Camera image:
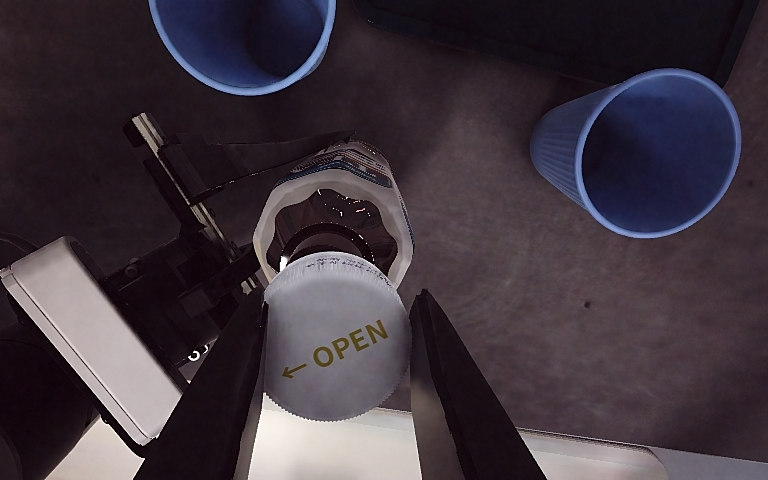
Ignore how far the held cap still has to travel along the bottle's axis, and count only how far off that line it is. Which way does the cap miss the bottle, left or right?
right
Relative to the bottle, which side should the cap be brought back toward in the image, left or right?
Left
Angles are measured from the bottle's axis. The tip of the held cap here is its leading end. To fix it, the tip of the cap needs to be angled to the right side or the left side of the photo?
It needs to be angled to the right side.
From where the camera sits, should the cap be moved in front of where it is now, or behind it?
behind
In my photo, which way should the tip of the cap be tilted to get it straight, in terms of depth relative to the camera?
Toward the camera
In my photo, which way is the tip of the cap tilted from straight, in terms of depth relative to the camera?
Away from the camera
